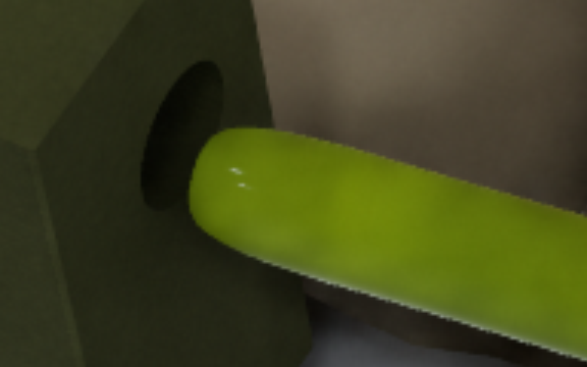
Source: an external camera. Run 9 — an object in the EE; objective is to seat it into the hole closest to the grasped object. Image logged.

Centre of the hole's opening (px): (182, 135)
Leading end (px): (205, 175)
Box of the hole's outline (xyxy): [140, 60, 223, 211]
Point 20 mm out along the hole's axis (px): (382, 213)
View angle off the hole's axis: 66°
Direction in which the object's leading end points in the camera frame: [-0.88, -0.25, 0.40]
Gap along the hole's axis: 2 mm
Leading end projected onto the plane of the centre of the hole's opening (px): (189, 169)

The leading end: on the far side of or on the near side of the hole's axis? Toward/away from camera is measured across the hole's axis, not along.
Far side

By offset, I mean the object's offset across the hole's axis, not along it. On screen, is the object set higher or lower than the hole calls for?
lower

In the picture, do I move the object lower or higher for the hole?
Move it higher in the picture.

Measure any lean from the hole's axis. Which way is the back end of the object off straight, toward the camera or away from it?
Away from the camera, by 2°.

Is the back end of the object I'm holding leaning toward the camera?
No.

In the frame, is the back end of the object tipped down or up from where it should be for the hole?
up
